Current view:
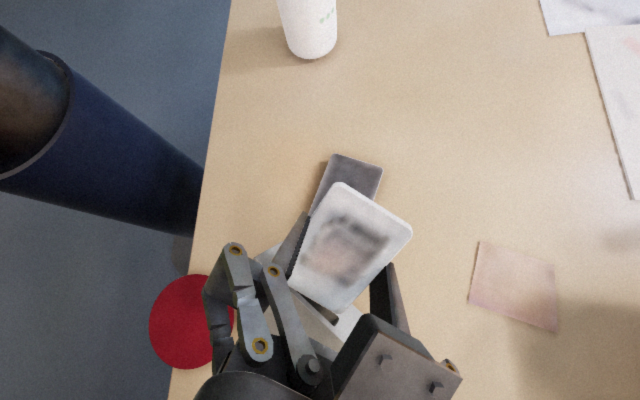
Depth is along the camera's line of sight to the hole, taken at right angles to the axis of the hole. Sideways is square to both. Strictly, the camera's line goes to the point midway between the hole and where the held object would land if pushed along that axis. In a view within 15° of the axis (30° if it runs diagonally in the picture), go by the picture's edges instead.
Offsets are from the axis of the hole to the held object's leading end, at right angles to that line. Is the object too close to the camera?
Yes.

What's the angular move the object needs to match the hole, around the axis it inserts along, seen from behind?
19 degrees clockwise

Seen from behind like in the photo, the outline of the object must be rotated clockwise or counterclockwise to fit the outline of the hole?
clockwise

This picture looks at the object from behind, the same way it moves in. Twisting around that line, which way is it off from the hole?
Counterclockwise.
